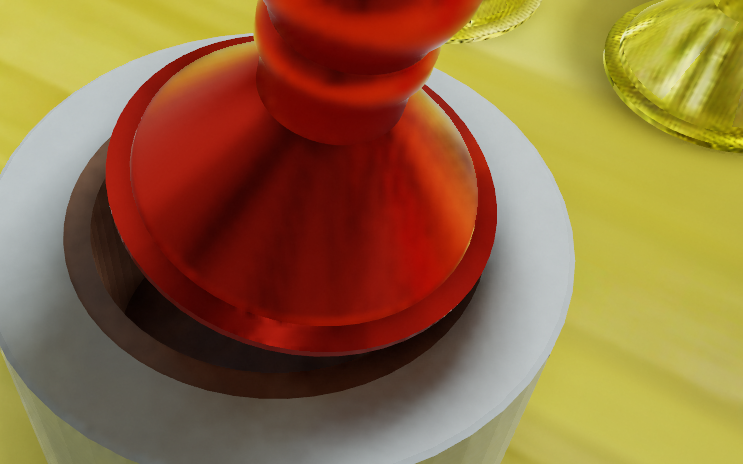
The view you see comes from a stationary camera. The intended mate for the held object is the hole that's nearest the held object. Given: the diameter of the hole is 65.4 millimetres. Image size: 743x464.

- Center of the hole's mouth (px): [273, 217]
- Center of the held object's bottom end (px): [302, 184]
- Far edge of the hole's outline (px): [278, 93]
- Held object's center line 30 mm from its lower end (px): [341, 49]
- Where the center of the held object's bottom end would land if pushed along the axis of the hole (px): [300, 233]
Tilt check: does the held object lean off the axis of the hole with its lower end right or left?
Left
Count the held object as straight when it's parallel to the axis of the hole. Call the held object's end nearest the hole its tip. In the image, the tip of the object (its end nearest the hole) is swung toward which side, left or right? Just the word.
left
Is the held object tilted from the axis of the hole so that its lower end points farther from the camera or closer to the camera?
Farther
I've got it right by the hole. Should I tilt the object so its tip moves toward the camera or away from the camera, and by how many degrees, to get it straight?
Tip toward the camera, 5°
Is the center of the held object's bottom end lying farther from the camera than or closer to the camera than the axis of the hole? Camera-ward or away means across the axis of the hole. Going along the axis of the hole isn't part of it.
Closer
